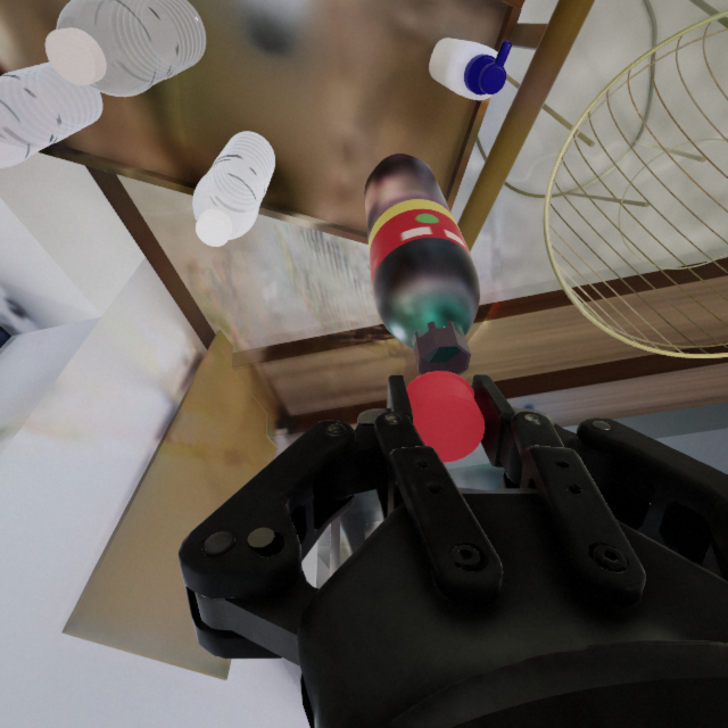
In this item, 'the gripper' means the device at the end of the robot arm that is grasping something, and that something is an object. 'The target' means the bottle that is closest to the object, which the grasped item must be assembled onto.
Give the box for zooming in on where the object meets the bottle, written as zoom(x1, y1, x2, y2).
zoom(360, 300, 550, 490)
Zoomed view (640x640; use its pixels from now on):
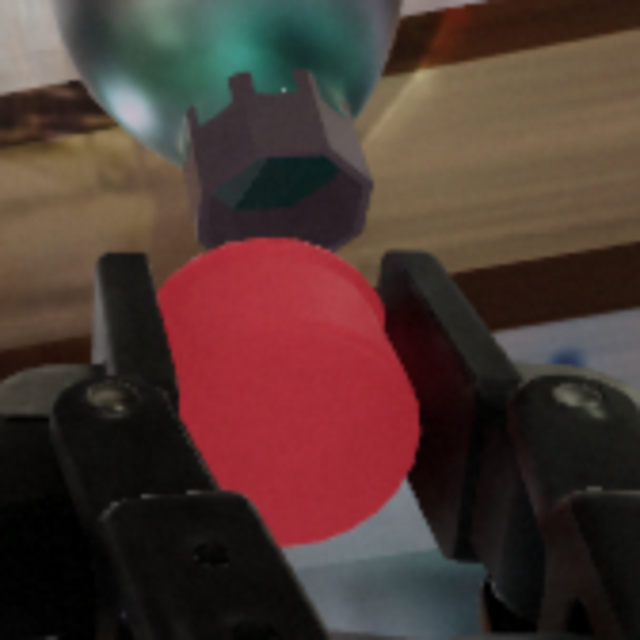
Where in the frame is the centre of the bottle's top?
(282, 213)
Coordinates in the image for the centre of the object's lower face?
(260, 354)
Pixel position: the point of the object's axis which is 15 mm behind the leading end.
(281, 416)
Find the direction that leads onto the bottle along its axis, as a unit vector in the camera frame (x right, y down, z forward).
[-0.04, -0.69, 0.72]
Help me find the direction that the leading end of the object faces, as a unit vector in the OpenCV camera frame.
[0.01, -0.39, 0.92]
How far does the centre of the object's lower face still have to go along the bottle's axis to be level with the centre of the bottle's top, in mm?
25.6 mm
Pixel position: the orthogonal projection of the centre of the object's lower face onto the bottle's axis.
(320, 351)
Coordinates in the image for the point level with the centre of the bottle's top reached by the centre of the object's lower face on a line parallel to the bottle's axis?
(228, 215)
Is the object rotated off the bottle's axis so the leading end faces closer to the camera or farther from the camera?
Farther
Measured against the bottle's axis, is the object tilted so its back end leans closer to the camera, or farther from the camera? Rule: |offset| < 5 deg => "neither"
Closer
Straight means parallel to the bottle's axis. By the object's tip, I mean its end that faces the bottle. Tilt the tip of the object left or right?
Right
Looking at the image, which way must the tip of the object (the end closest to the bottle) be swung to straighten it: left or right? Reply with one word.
right
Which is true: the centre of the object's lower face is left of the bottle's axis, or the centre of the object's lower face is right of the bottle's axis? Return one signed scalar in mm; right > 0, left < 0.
-7.4
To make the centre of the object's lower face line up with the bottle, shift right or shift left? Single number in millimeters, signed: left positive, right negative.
-7.4
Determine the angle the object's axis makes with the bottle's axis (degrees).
21
